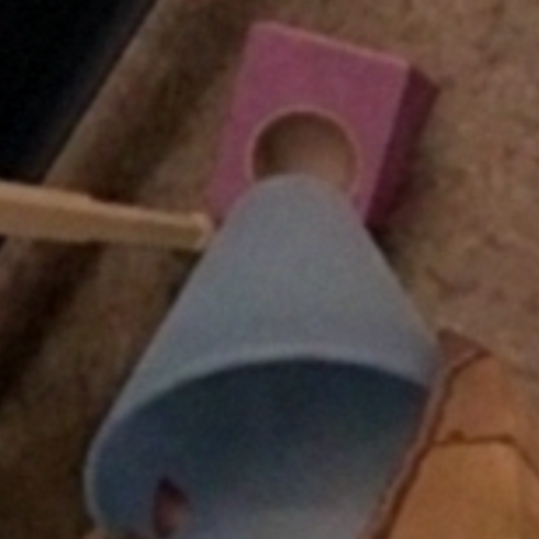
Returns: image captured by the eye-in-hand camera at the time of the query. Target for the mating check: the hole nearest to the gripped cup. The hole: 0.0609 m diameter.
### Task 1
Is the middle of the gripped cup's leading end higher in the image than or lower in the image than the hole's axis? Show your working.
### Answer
Leading end at [292, 224], hole at [303, 163]
Gap along the axis ≈ 143.7 mm
Pushed straight in, it lands at [328, 138]
Its miss has a component of 25.4 px toward the top of the picture
Scale that way ≈ 1.73 px/mm
Offset = 25.4 / 1.73 = 14.7 mm
Answer: higher
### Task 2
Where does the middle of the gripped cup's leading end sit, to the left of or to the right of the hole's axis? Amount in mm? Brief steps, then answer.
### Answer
Leading end at [292, 224], hole at [303, 163]
Gap along the axis ≈ 143.7 mm
Pushed straight in, it lands at [328, 138]
Its miss has a component of 25.1 px to the right
Scale that way ≈ 1.76 px/mm
Offset = 25.1 / 1.76 = 14.3 mm
Answer: right, 14.3 mm
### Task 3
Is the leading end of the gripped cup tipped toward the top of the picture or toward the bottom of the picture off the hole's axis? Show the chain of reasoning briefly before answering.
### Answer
Leading end at [292, 224]
50 mm back along its center line: [292, 337]
If it were straight, that would be at [264, 289]
The difference has a component of 52.3 px toward the bottom of the picture
At about 3.53 px/mm, that's 52.3 / 3.53 = 14.8 mm
Its rear end leans asin(14.8 / 50) = 17° that way, so its leading end points toward the top of the picture
Answer: up
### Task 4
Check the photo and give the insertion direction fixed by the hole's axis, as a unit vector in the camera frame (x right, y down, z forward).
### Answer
[0.07, -0.20, 0.98]
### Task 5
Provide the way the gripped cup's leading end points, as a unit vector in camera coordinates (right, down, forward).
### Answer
[-0.07, -0.48, 0.87]
